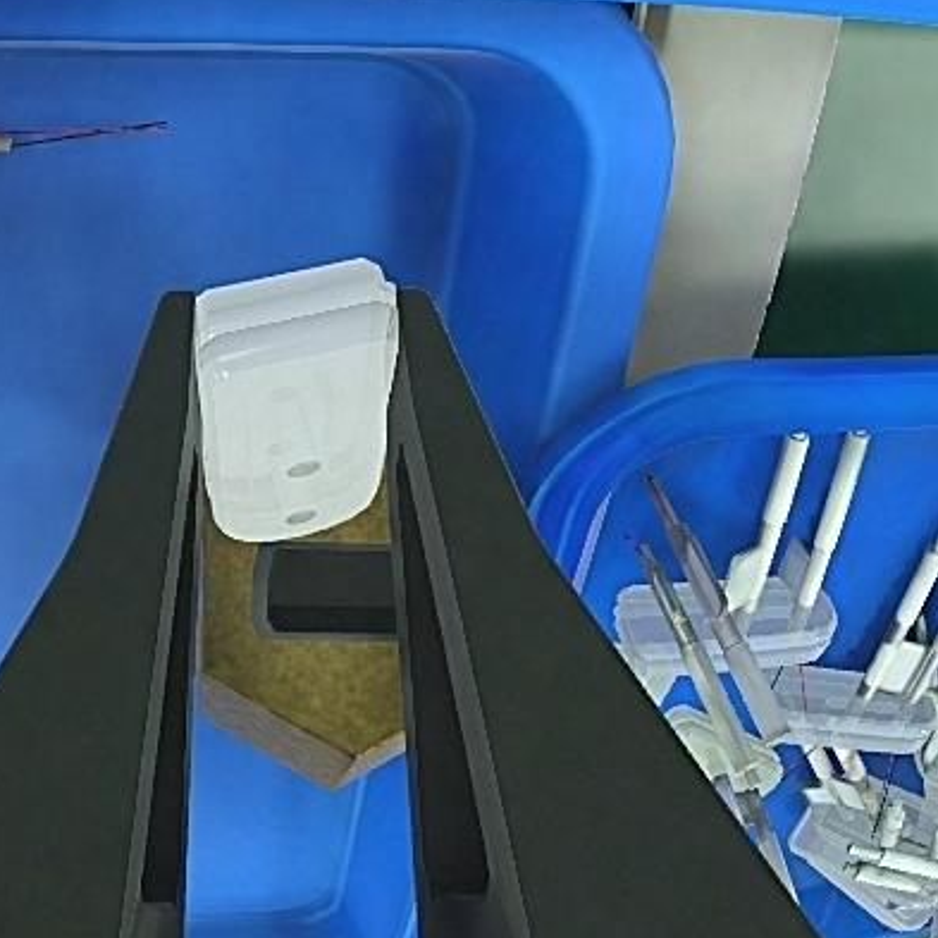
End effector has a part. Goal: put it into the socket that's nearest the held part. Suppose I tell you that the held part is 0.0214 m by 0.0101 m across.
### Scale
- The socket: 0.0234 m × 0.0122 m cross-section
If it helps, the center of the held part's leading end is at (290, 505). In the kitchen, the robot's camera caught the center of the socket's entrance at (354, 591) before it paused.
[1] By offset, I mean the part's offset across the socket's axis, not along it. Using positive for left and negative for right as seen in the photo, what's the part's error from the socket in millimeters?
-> +11.4 mm

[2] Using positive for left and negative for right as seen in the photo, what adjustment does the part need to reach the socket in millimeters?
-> -11.4 mm

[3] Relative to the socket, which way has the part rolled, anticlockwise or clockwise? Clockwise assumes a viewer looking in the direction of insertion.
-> Anticlockwise

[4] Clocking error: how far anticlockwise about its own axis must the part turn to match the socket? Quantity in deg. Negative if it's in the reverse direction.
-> -15

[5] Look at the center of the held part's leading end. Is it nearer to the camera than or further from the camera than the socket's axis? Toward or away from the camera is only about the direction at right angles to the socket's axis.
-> Further

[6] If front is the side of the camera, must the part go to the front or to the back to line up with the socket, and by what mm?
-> To the front, 6.6 mm.

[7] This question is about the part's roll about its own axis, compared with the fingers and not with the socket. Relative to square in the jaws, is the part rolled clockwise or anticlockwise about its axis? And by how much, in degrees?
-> Anticlockwise, 13°
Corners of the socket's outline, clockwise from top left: (268, 548), (437, 551), (441, 633), (266, 631)
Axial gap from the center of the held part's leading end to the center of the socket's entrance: 8.3 mm
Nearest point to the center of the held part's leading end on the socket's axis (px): (361, 572)
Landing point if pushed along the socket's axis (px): (286, 527)
